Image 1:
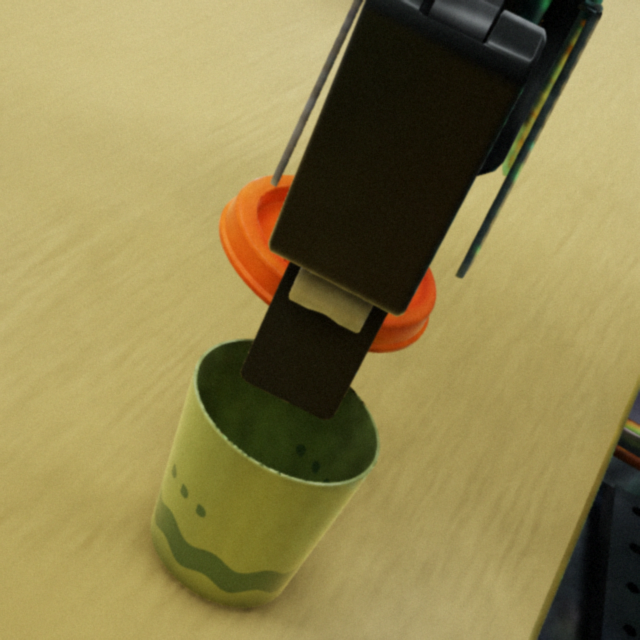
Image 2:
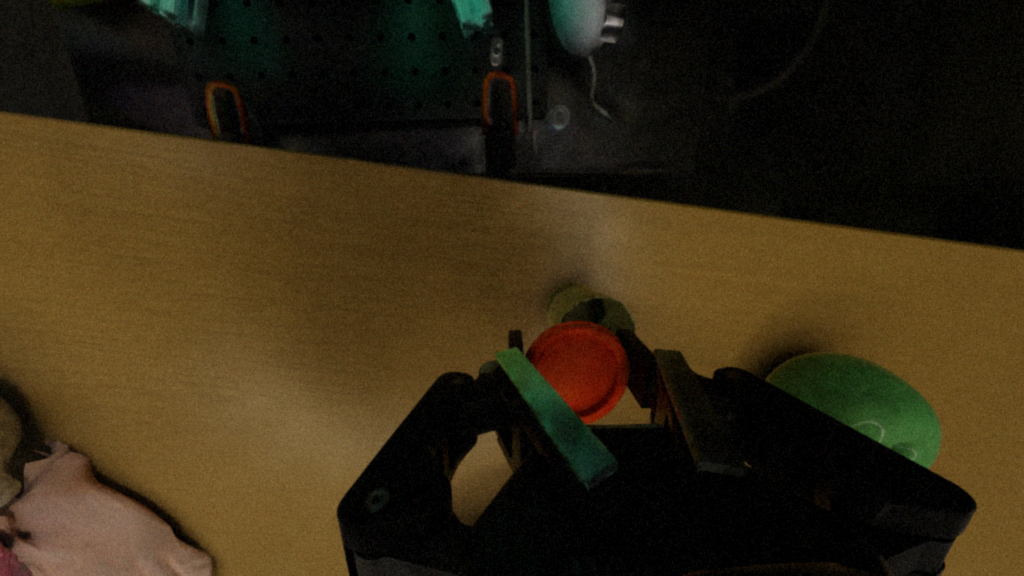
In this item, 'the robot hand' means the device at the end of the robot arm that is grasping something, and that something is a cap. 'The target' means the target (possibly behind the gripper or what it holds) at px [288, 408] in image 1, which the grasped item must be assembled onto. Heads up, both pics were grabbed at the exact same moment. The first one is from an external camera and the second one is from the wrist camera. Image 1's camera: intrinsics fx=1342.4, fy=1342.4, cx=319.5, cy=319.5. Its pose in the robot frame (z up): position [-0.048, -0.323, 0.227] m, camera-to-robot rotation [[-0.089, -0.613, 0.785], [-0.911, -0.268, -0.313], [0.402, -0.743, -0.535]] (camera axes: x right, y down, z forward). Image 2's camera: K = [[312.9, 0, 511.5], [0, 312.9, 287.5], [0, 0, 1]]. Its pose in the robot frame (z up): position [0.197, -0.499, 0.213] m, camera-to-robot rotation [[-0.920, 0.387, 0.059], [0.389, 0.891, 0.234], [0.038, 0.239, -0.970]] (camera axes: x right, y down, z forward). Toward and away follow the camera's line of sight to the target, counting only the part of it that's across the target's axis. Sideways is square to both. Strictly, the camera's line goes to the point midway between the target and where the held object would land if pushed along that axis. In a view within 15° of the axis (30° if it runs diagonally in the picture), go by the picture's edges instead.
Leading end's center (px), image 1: (323, 271)
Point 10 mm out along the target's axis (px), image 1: (306, 375)
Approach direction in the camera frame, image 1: [-0.40, 0.74, 0.53]
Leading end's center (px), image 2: (574, 371)
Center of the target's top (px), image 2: (595, 335)
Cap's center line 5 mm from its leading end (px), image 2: (576, 375)
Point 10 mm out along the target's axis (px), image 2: (601, 343)
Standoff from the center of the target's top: 24.7 mm
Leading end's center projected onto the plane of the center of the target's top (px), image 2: (564, 349)
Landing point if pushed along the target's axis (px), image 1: (280, 352)
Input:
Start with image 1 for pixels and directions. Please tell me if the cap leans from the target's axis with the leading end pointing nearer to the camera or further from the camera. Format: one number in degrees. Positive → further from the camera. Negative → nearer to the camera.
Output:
+1
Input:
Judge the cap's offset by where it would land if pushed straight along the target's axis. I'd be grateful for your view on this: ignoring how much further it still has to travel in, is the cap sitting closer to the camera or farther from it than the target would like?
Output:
farther
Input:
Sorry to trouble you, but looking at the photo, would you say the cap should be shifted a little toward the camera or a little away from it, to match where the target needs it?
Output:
toward
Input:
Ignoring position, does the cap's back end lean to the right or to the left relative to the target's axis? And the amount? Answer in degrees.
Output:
4° right
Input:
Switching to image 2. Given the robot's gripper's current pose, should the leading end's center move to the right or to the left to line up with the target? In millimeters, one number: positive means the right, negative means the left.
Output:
+19.2
